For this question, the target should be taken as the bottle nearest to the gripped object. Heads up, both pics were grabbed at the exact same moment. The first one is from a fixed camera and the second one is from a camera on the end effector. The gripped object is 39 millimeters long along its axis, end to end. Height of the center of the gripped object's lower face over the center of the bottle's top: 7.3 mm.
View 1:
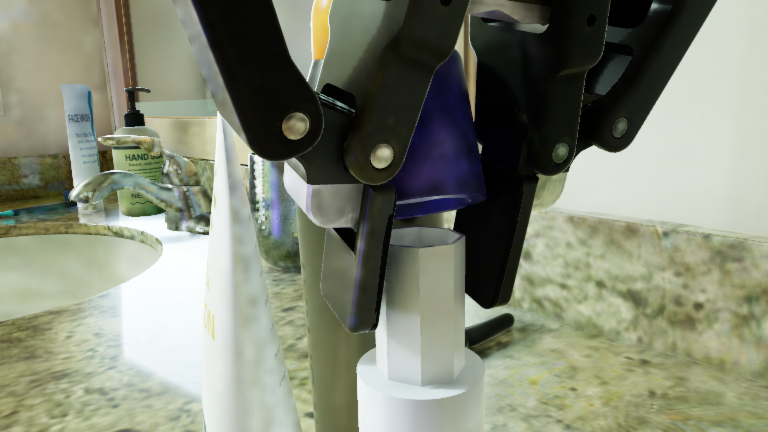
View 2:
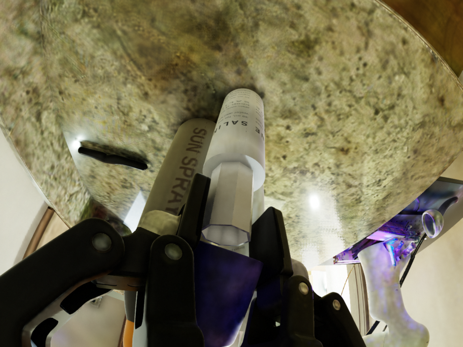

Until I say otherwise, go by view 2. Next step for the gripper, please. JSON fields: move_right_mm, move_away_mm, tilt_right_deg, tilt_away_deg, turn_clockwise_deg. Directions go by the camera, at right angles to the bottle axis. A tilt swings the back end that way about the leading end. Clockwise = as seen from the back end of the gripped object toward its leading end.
{"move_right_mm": -0.5, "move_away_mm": 0.2, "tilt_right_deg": 11, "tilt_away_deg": -17, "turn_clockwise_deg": 0}
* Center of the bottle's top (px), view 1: (418, 236)
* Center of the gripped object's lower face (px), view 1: (418, 208)
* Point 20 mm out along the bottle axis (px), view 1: (417, 158)
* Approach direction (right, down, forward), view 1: [0.03, 0.98, 0.20]
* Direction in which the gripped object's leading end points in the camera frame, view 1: [0.13, 0.98, -0.13]
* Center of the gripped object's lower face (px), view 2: (223, 251)
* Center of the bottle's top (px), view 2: (225, 236)
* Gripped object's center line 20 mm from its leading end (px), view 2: (208, 294)
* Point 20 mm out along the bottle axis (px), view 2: (218, 279)
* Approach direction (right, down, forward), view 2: [0.11, -0.73, 0.68]
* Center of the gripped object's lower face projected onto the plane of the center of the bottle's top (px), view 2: (226, 236)
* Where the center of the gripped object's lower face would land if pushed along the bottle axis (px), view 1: (418, 236)
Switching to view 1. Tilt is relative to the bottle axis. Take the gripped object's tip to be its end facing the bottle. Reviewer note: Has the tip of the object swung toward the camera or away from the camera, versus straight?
The tip has swung 18.8° toward the camera.
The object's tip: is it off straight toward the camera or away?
Toward, by 18.8°.
